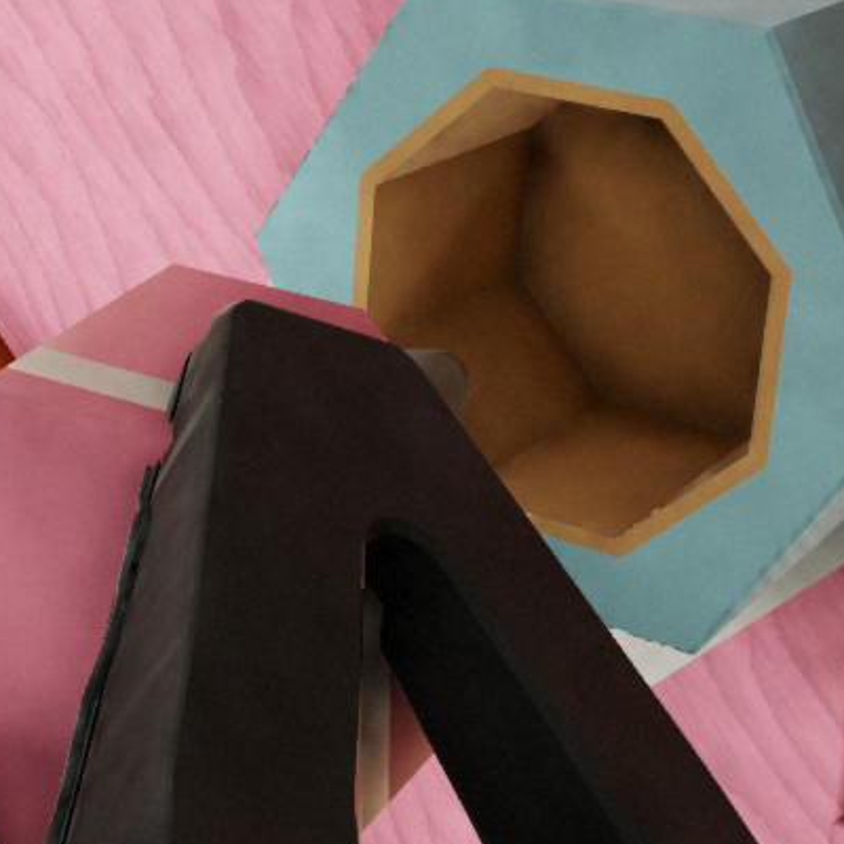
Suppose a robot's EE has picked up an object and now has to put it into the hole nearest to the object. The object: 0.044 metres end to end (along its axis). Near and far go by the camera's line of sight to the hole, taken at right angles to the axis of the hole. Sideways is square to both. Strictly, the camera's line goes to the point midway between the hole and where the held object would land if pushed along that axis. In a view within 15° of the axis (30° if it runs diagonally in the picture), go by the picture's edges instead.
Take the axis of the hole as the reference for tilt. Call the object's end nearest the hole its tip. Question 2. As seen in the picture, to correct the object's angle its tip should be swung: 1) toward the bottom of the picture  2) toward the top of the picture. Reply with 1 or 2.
1
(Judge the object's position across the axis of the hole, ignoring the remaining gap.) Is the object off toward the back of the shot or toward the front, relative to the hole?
Toward the back
